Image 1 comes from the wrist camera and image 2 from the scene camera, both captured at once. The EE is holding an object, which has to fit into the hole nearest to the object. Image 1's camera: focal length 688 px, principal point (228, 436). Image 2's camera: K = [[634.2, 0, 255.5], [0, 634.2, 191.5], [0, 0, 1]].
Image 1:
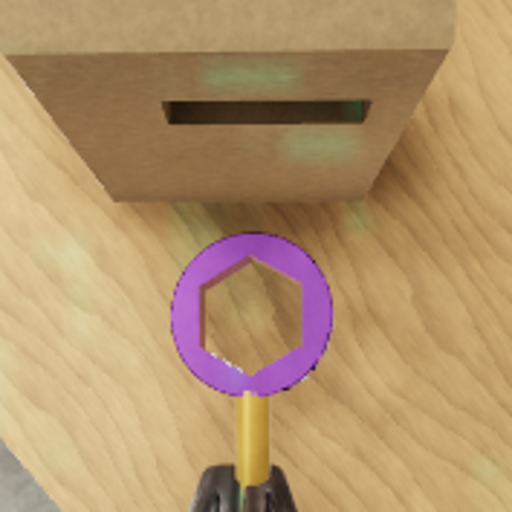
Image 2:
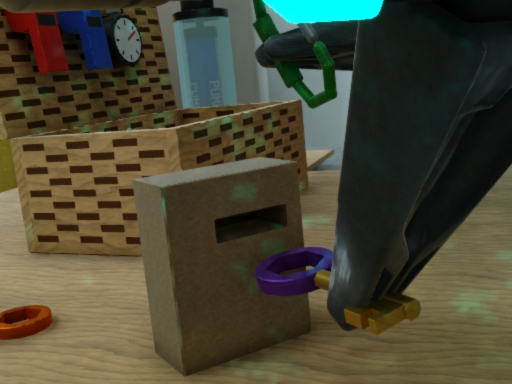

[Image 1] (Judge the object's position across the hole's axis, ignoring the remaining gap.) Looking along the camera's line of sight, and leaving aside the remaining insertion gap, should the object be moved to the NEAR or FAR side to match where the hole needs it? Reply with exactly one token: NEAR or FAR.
NEAR
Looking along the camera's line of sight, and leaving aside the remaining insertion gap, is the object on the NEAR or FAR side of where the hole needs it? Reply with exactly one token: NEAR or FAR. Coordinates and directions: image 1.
FAR
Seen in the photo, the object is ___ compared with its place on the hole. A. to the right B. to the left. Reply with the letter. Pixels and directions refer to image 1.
B
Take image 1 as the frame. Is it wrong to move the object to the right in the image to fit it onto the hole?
No
